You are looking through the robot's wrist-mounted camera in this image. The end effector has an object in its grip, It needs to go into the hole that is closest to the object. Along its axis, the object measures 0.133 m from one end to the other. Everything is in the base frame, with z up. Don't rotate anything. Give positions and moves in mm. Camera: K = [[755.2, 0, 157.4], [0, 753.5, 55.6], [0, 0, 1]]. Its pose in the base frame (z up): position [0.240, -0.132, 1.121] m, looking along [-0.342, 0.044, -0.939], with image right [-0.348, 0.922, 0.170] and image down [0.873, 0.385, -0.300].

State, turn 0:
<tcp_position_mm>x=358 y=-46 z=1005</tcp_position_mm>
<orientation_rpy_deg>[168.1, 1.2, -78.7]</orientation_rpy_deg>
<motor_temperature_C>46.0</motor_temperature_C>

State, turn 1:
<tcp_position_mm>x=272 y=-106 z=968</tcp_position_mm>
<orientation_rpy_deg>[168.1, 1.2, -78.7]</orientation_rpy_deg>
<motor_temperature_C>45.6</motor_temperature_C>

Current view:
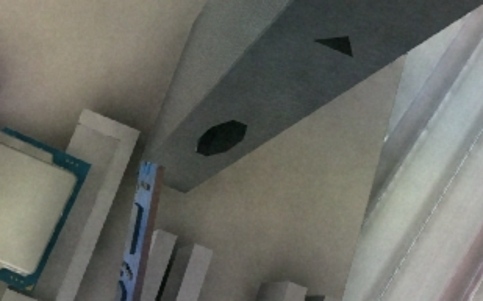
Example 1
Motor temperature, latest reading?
45.6 C
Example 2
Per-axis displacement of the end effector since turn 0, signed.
x=-86 y=-60 z=-37
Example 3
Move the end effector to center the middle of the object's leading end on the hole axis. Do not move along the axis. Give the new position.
x=272 y=-94 z=956
